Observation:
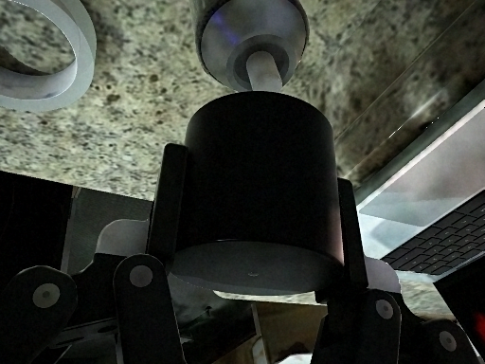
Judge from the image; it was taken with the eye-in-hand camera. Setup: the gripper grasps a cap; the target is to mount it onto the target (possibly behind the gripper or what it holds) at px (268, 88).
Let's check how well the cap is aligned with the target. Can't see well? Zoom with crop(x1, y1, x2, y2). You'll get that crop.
crop(120, 30, 370, 280)
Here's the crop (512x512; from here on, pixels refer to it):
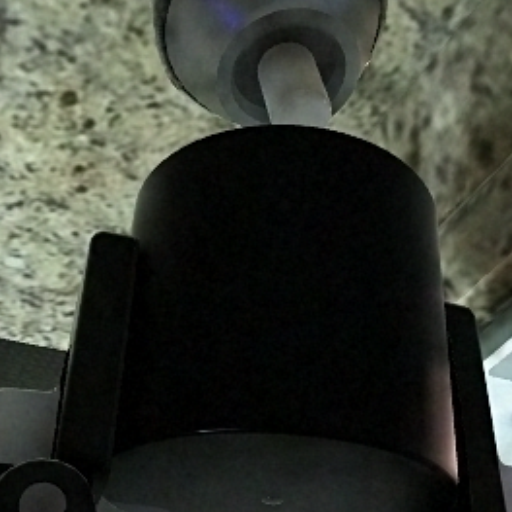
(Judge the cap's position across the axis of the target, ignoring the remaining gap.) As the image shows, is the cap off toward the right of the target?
No
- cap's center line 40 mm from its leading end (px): (273, 452)
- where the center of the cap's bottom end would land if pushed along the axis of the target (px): (257, 132)
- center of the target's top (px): (302, 119)
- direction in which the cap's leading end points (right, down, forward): [0.06, -0.86, 0.51]
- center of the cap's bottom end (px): (284, 230)
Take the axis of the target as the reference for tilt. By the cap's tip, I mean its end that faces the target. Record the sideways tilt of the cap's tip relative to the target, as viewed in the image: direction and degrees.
Right, 14°
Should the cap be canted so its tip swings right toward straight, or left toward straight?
Left
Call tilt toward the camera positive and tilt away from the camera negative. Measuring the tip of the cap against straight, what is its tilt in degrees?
+4°
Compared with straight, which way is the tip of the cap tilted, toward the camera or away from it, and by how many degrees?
Toward the camera, 4°
